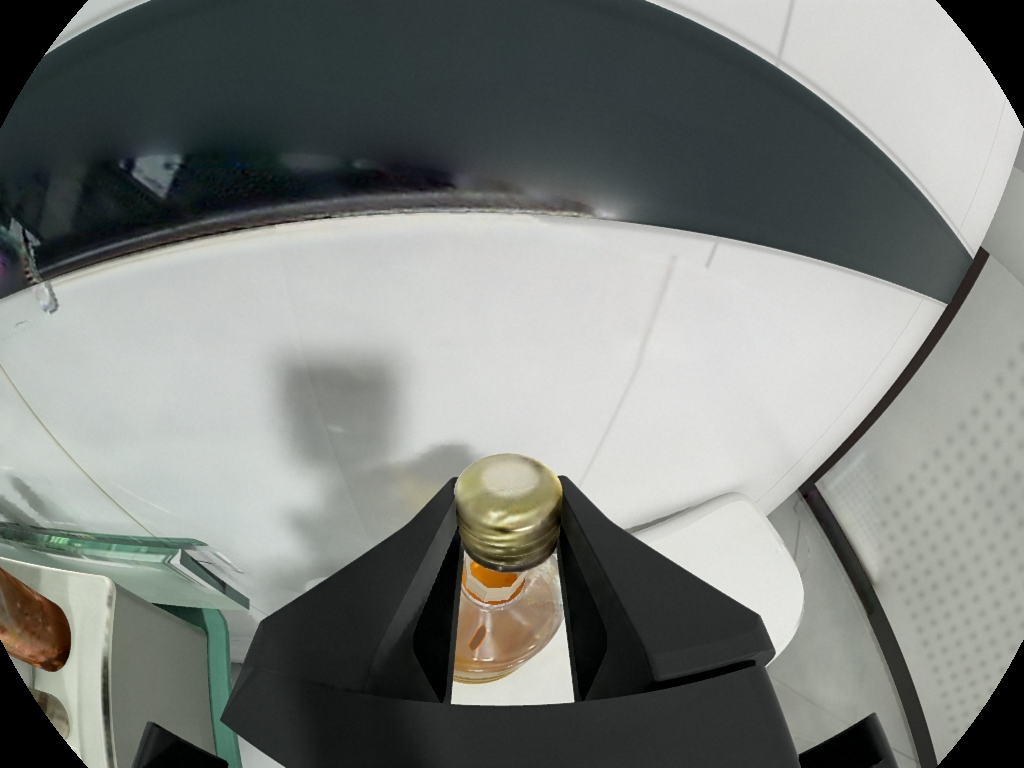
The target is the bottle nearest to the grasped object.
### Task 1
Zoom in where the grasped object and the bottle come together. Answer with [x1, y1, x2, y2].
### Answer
[430, 460, 610, 640]
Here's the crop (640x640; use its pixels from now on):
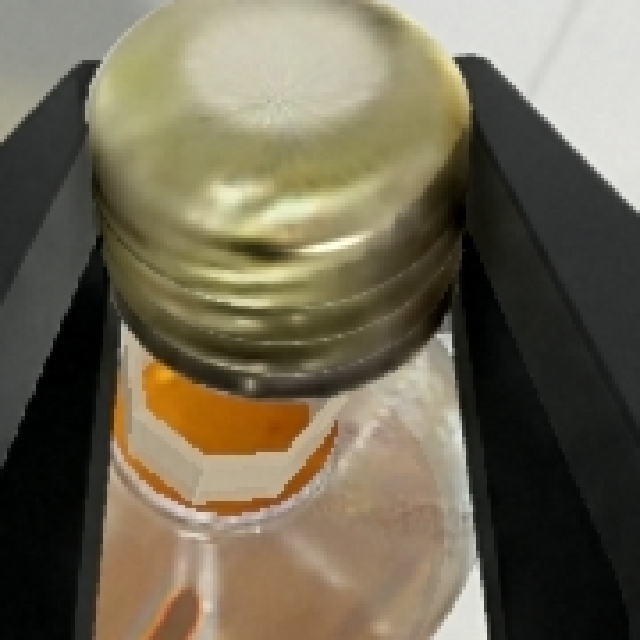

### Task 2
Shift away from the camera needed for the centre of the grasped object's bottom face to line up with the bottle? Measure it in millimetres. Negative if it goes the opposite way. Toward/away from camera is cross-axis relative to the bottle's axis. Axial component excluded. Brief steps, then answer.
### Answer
Leading end at (283, 250), bottle at (236, 367)
Gap along the axis ≈ 34.1 mm
Pushed straight on, it lands at (239, 383)
Its miss has a component of 13.6 px towards the camera
Scale that way ≈ 8.98 px/mm
Offset = 13.6 / 8.98 = 1.5 mm
Final answer: 1.5

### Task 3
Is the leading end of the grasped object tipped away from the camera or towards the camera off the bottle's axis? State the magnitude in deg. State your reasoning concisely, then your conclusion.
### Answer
Leading end at (283, 250)
10 mm back along its center line: (284, 175)
If it were straight, that would be at (300, 196)
The difference has a component of 17.4 px away from the camera
At about 11.61 px/mm, that's 17.4 / 11.61 = 1.5 mm
Its upper end leans asin(1.5 / 10) = 9° that way, so its leading end points towards the camera
Final answer: towards, 9 degrees
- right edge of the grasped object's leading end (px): (459, 283)
